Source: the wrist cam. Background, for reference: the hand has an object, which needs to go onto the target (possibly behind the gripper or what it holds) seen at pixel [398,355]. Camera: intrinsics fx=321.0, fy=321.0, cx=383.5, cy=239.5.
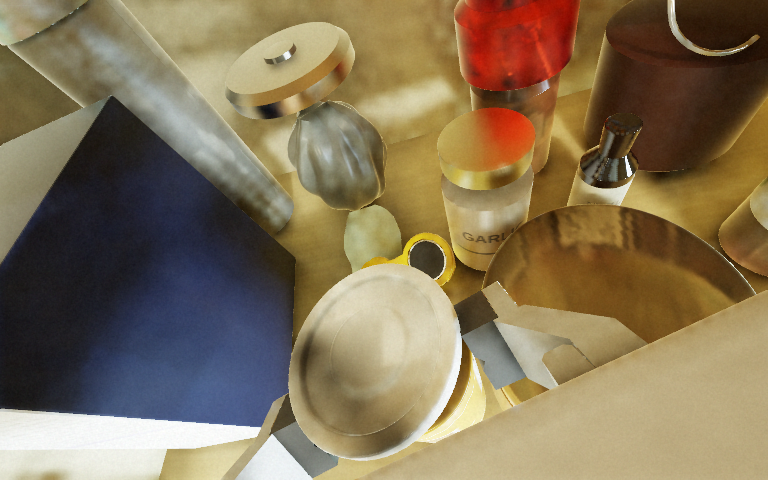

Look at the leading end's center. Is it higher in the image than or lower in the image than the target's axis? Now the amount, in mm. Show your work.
Leading end at x=372, y=349, target at x=398, y=355
Gap along the axis ≈ 25.4 mm
Pushed straight on, it lands at x=397, y=368
Its miss has a component of 13.3 px down in the image
Scale that way ≈ 3.13 px/mm
Offset = 13.3 / 3.13 = 4.2 mm
So: 4.2 mm lower
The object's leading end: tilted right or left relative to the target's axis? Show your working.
Leading end at x=372, y=349
10 mm back along its center line: x=352, y=335
If it were straight, that would be at x=358, y=339
The difference has a component of 7.4 px left
At about 3.84 px/mm, that's 7.4 / 3.84 = 1.9 mm
Its back end leans asin(1.9 / 10) = 11° that way, so its leading end points right
So: right
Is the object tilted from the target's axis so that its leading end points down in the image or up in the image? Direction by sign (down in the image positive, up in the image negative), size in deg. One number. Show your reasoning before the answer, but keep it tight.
Leading end at x=372, y=349
10 mm back along its center line: x=352, y=335
If it were straight, that would be at x=358, y=339
The difference has a component of 4.9 px up in the image
At about 4.12 px/mm, that's 4.9 / 4.12 = 1.2 mm
Its back end leans asin(1.2 / 10) = 7° that way, so its leading end points down in the image
So: +7
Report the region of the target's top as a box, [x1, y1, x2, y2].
[332, 289, 471, 439]
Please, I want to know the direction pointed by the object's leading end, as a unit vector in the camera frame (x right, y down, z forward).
[0.47, 0.58, 0.67]
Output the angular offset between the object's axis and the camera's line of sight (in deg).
37
